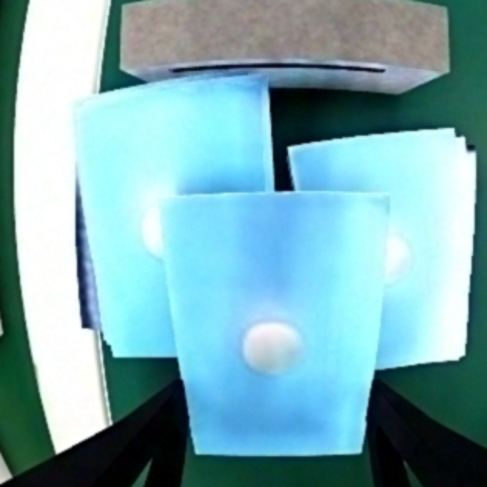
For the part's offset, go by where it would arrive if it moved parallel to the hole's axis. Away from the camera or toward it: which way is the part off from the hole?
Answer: toward
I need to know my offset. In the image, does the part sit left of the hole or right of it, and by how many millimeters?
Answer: Left of it, 0.7 mm
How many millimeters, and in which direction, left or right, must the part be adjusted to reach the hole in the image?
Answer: 0.7 mm, right
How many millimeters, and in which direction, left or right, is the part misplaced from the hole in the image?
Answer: 0.7 mm, left
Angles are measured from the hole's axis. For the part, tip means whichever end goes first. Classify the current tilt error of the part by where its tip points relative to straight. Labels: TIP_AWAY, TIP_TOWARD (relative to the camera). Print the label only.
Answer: TIP_TOWARD
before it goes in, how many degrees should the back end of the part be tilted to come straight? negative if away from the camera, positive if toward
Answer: +2°
